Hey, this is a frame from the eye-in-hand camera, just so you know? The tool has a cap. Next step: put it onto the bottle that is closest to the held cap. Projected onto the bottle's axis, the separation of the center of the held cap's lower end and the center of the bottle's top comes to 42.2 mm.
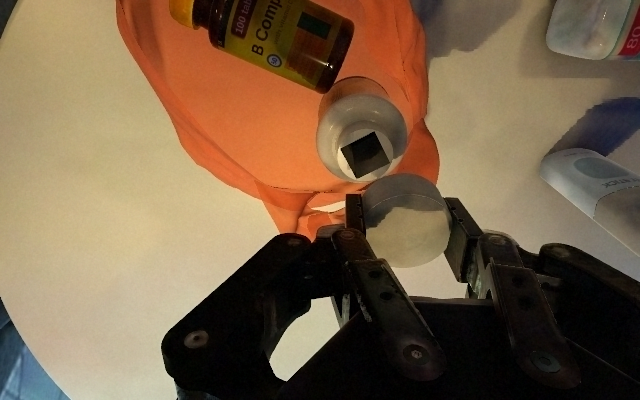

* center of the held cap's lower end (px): [400, 209]

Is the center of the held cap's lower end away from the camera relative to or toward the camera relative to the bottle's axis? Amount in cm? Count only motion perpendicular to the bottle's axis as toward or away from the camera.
away, 1.4 cm

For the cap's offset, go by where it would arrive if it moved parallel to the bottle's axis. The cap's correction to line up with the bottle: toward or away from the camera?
Toward
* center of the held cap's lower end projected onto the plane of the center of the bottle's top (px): [387, 172]
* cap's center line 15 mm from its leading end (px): [404, 228]
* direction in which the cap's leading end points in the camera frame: [0.06, -0.54, 0.84]

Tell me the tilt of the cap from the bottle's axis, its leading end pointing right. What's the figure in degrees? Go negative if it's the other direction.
4
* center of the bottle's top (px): [365, 156]
